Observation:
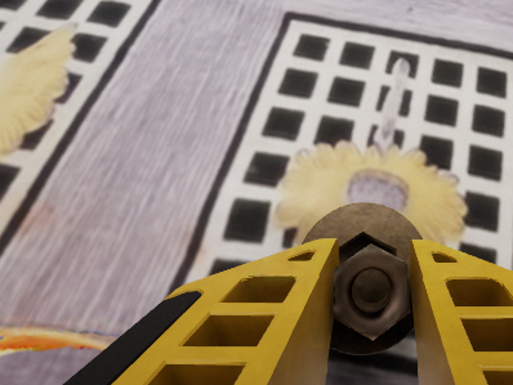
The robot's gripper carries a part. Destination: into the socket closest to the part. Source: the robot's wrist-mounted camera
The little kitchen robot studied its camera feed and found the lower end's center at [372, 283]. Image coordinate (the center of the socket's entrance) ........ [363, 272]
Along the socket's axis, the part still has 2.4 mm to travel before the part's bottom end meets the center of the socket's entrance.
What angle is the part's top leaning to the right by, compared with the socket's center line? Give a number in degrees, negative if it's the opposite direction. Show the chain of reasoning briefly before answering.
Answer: Lower end at [372, 283]
10 mm back along its center line: [371, 289]
If it were straight, that would be at [373, 284]
The difference has a component of 1.6 px to the left
At about 4.01 px/mm, that's 1.6 / 4.01 = 0.4 mm
Its top leans asin(0.4 / 10) = 2° that way, so its lower end points to the right
=> -2
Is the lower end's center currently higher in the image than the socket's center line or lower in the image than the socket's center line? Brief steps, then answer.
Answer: Lower end at [372, 283], socket at [363, 272]
Gap along the axis ≈ 2.4 mm
Pushed straight in, it lands at [372, 283]
Its miss has a component of 11.6 px toward the bottom of the picture
Scale that way ≈ 3.89 px/mm
Offset = 11.6 / 3.89 = 3.0 mm
=> Lower
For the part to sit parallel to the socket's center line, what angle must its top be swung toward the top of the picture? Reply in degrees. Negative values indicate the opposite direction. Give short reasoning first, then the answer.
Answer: Lower end at [372, 283]
10 mm back along its center line: [371, 289]
If it were straight, that would be at [373, 284]
The difference has a component of 5.4 px toward the bottom of the picture
At about 4.48 px/mm, that's 5.4 / 4.48 = 1.2 mm
Its top leans asin(1.2 / 10) = 7° that way, so its lower end points toward the top of the picture
=> 7
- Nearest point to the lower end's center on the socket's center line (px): [363, 272]
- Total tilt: 7 degrees
